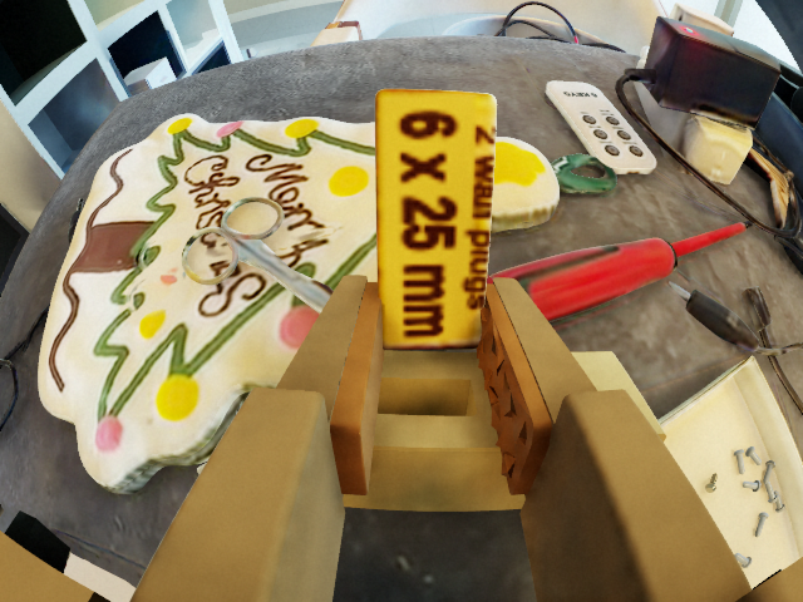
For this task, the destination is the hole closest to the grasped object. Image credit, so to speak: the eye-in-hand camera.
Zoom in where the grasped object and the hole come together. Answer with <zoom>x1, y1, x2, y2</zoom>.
<zoom>140, 0, 580, 440</zoom>
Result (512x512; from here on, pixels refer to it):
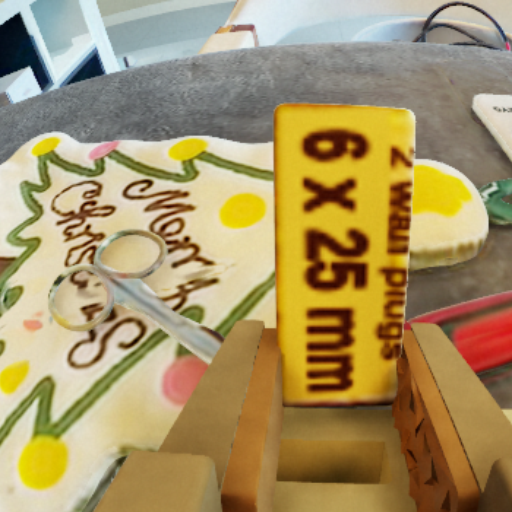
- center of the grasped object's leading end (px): (334, 396)
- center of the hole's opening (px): (318, 460)
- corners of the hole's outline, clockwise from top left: (253, 437), (386, 441), (392, 483), (243, 479)
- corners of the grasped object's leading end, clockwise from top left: (277, 385), (386, 383), (396, 408), (276, 410)
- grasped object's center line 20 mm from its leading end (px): (340, 267)
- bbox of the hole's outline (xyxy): [243, 437, 392, 483]
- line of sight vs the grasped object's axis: 59 degrees
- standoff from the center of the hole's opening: 3.1 mm
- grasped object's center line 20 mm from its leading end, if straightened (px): (339, 268)
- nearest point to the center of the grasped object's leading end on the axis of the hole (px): (319, 442)
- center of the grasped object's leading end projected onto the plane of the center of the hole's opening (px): (334, 413)
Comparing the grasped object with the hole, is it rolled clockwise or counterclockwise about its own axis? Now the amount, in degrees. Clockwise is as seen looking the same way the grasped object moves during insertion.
5 degrees counterclockwise
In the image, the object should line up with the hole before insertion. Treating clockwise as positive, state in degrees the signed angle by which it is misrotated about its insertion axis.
-5°
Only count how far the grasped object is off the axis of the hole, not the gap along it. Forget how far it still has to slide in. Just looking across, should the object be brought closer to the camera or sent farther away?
closer
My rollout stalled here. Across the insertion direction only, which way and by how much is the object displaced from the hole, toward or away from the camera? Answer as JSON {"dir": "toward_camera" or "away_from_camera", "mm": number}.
{"dir": "away_from_camera", "mm": 11.3}
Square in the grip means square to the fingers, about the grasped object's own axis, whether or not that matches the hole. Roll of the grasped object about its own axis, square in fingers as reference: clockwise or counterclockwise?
counterclockwise
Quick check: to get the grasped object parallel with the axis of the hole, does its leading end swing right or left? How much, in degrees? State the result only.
1 degree right
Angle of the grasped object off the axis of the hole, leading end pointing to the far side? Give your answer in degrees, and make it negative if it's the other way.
-1
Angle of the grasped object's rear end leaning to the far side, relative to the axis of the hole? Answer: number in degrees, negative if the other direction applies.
+1
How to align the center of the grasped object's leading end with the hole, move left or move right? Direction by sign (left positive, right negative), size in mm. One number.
+1.9
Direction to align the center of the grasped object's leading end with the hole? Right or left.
left
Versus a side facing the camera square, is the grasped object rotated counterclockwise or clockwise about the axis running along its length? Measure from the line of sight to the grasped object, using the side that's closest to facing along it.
counterclockwise
